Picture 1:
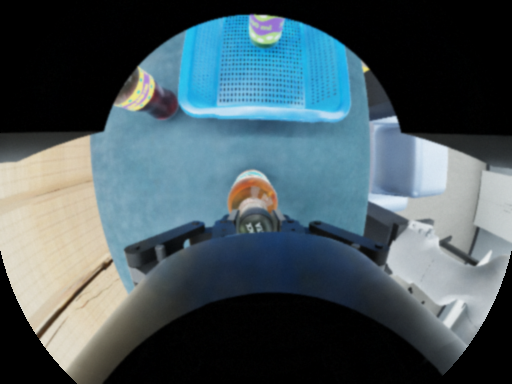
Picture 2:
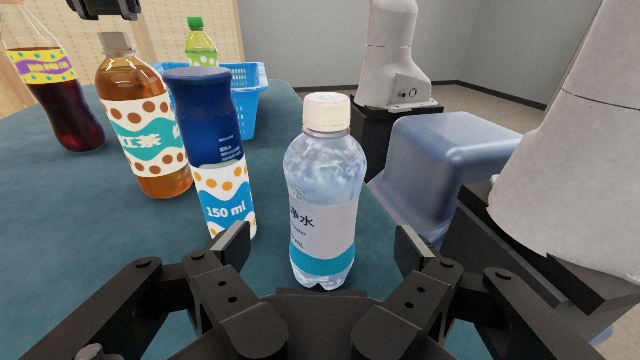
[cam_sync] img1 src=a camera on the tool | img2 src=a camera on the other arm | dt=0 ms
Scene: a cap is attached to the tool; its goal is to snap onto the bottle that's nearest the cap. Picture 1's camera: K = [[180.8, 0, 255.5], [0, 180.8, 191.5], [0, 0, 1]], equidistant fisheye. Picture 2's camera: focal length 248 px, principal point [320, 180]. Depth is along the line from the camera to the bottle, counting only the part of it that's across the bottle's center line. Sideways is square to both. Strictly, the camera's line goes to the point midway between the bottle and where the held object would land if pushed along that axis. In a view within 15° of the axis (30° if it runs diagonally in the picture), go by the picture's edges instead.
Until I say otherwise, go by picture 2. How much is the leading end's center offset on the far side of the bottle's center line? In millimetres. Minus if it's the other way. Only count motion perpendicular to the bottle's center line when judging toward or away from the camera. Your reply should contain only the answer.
0.1

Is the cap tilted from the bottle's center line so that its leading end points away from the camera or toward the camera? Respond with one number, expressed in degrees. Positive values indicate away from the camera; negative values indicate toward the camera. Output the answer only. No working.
1
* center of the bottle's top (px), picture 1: [253, 217]
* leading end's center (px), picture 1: [255, 222]
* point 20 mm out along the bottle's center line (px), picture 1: [253, 225]
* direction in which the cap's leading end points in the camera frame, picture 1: [-0.01, -0.24, 0.97]
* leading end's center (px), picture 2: [108, 14]
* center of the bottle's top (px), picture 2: [112, 32]
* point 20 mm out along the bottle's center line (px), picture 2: [102, 8]
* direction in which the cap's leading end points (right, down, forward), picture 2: [-0.01, 0.82, 0.57]
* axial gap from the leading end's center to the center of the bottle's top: 14.6 mm
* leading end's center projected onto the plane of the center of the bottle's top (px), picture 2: [115, 32]
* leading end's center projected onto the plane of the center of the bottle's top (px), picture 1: [255, 216]
